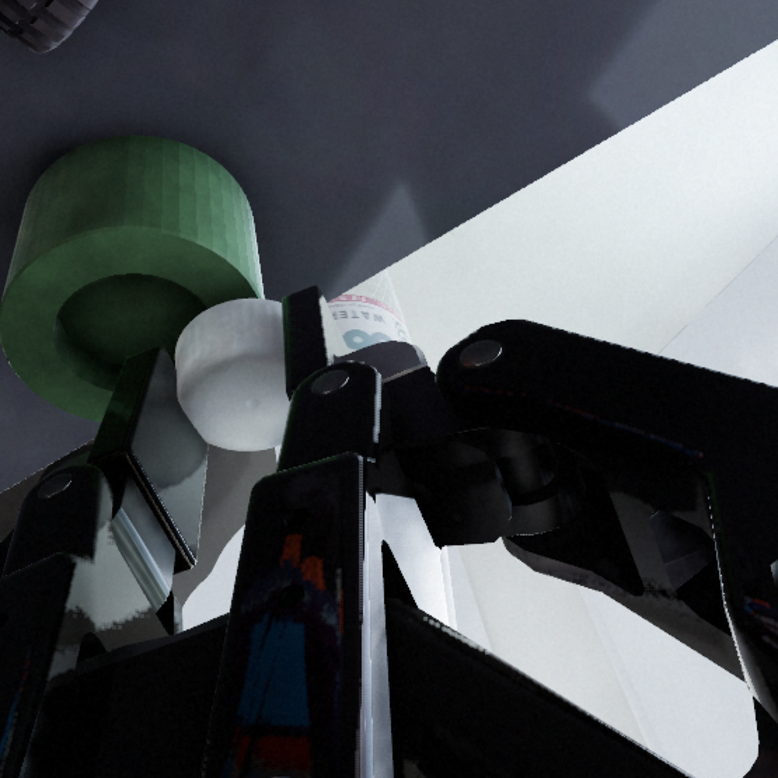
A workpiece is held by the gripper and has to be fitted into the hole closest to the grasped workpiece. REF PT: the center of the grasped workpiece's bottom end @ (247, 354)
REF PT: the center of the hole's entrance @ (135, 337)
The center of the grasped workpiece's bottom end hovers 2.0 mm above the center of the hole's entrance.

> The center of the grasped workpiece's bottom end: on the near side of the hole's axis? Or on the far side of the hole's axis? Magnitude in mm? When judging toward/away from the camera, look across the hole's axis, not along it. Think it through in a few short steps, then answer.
Leading end at (247, 354), hole at (135, 337)
Gap along the axis ≈ 2.0 mm
Pushed straight in, it lands at (246, 347)
Its miss has a component of 13.8 px to the far side
Scale that way ≈ 3.91 px/mm
Offset = 13.8 / 3.91 = 3.5 mm
Answer: 3.5 mm to the far side
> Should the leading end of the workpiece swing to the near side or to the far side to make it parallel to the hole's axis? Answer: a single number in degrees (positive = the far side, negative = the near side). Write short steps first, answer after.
Leading end at (247, 354)
10 mm back along its center line: (251, 393)
If it were straight, that would be at (251, 393)
The difference has a component of 0.1 px to the near side
At about 3.9 px/mm, that's 0.1 / 3.9 = 0.0 mm
Its back end leans asin(0.0 / 10) = 0° that way
Answer: 0
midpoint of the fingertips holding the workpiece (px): (243, 365)
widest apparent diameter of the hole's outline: 162 px
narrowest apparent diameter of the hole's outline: 119 px
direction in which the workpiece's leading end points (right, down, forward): [-0.08, -0.61, 0.79]
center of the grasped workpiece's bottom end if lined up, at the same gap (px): (134, 344)
